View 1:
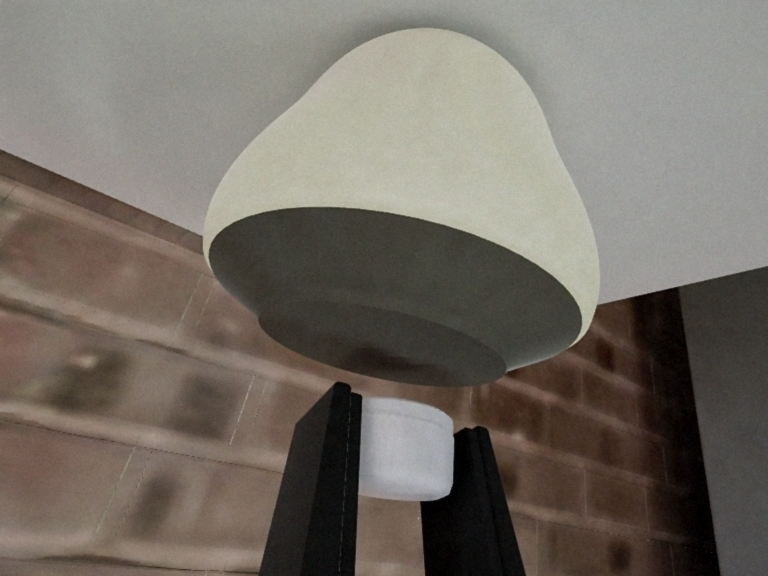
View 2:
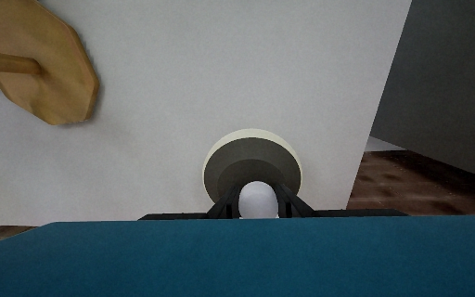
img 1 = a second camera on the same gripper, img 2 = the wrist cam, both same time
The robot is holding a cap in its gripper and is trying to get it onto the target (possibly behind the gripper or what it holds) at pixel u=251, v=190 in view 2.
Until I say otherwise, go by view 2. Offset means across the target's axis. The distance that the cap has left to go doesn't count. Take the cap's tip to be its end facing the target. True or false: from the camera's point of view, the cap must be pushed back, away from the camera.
True
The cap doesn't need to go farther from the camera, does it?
Yes, it does.
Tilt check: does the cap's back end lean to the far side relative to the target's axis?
No
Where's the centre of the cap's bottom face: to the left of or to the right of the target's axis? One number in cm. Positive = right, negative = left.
0.5
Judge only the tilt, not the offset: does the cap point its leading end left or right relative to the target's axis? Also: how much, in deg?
Right, 1 degree
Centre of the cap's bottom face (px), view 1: (393,417)
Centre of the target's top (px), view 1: (379,353)
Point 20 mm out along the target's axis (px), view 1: (364,425)
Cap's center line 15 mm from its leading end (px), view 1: (387,479)
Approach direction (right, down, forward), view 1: [0.20, -0.89, 0.42]
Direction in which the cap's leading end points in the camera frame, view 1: [0.10, -0.81, 0.58]
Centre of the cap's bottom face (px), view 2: (257,197)
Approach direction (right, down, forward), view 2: [0.07, -0.38, 0.92]
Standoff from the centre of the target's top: 1.6 cm
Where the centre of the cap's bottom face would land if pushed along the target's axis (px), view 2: (256,185)
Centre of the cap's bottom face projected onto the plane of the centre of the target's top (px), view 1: (403,357)
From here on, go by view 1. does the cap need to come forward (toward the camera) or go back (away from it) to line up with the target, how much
back, 2 mm
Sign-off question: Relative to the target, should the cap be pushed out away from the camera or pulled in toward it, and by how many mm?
Out away from the camera, 2 mm
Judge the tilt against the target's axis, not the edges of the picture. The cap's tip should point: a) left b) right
b
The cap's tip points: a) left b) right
a
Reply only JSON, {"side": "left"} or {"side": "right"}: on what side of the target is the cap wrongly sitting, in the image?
{"side": "right"}
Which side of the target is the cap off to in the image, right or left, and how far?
Right, 7 mm
